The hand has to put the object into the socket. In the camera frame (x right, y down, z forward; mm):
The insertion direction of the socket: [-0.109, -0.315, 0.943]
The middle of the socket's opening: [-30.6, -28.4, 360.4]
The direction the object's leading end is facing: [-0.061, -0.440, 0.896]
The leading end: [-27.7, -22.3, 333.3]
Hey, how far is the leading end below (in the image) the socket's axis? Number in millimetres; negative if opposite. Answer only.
-2.7

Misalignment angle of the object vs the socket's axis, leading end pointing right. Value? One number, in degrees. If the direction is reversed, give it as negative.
3

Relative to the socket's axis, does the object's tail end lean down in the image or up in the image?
down
